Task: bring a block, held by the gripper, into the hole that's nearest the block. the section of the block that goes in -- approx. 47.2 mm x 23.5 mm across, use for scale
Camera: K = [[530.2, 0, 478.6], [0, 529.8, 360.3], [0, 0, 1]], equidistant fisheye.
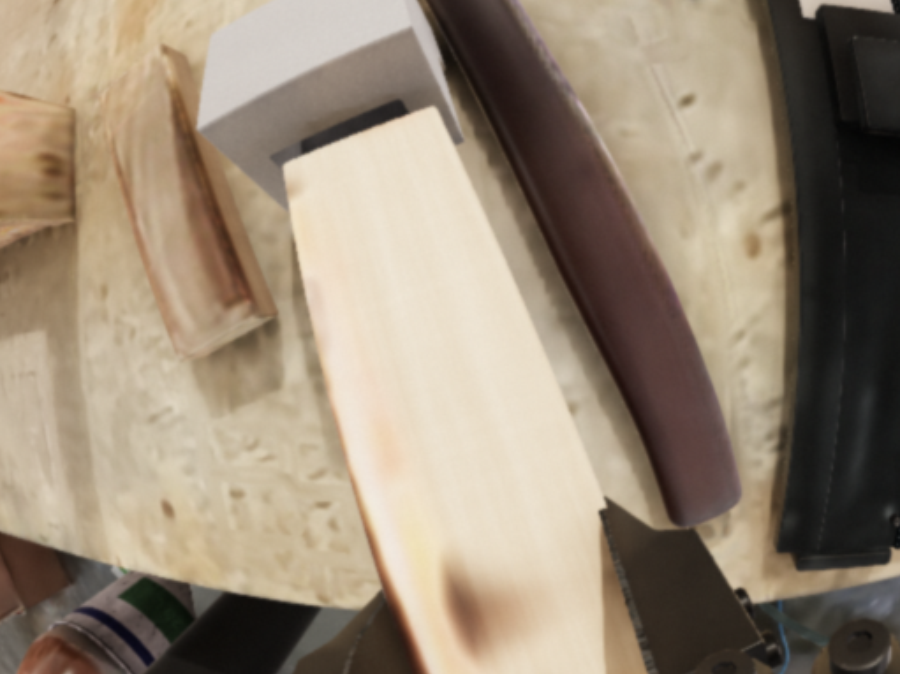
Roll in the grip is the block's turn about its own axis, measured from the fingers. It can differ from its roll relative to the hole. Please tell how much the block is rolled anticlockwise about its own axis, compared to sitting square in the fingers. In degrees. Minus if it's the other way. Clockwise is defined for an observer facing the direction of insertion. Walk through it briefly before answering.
Across its leading end, its midline runs from [296, 187] to [442, 131]
Square in the fingers, that would run from [301, 193] to [439, 123]
So it's rolled about 9° clockwise
Answer: -9
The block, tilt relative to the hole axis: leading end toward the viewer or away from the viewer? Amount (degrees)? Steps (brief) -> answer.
Leading end at [368, 157]
50 mm back along its center line: [410, 292]
If it were straight, that would be at [393, 303]
The difference has a component of 6.7 px toward the viewer
At about 1.75 px/mm, that's 6.7 / 1.75 = 3.8 mm
Its back end leans asin(3.8 / 50) = 4° that way, so its leading end points away from the viewer
Answer: 4° away
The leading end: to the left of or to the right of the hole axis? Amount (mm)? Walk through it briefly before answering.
Leading end at [368, 157], hole at [347, 148]
Gap along the axis ≈ 16.6 mm
Pushed straight in, it lands at [362, 120]
Its miss has a component of 18.4 px to the right
Scale that way ≈ 3.06 px/mm
Offset = 18.4 / 3.06 = 6.0 mm
Answer: 6.0 mm right
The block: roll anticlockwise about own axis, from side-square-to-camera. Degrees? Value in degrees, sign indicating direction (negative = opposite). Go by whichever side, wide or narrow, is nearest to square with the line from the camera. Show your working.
Across its leading end, its midline runs from [296, 187] to [442, 131]
Square to the camera, that would run from [294, 183] to [443, 135]
So it's rolled about 5° anticlockwise
Answer: 5
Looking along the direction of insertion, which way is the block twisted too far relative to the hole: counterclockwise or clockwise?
clockwise
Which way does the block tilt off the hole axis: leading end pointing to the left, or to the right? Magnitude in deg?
5° left
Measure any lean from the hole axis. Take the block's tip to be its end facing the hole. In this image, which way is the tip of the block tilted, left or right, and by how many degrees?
Left, 5 degrees
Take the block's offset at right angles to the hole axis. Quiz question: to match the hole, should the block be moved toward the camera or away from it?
Away from it
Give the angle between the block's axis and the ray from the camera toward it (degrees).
44
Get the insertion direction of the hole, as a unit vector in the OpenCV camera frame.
[-0.23, -0.92, 0.30]
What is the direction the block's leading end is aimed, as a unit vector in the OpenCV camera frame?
[-0.32, -0.88, 0.36]
